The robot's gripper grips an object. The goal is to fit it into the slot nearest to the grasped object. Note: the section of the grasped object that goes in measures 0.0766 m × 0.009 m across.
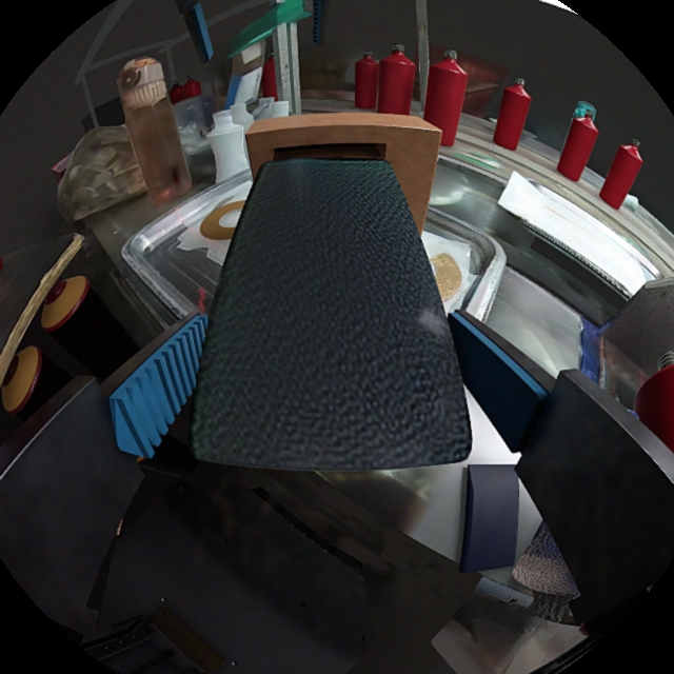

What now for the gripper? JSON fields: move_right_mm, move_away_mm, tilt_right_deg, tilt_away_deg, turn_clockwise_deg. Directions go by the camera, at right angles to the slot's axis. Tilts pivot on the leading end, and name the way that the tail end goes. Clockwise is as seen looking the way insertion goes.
{"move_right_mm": 4.1, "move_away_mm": 1.2, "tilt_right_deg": 6, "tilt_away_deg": -4, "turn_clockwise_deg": -1}
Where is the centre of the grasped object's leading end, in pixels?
[325, 163]
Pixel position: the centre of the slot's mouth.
[328, 151]
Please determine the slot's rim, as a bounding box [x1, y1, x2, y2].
[269, 143, 386, 164]
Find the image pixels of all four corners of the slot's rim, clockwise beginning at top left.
[269, 149], [386, 143], [385, 158], [271, 164]
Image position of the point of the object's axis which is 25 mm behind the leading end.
[325, 182]
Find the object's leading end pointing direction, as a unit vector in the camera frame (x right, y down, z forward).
[-0.03, -0.87, 0.48]
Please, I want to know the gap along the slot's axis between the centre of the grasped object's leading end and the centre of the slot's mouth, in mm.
26
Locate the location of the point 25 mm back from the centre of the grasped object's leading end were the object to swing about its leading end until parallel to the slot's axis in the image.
[329, 178]
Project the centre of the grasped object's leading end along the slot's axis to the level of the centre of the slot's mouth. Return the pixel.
[322, 151]
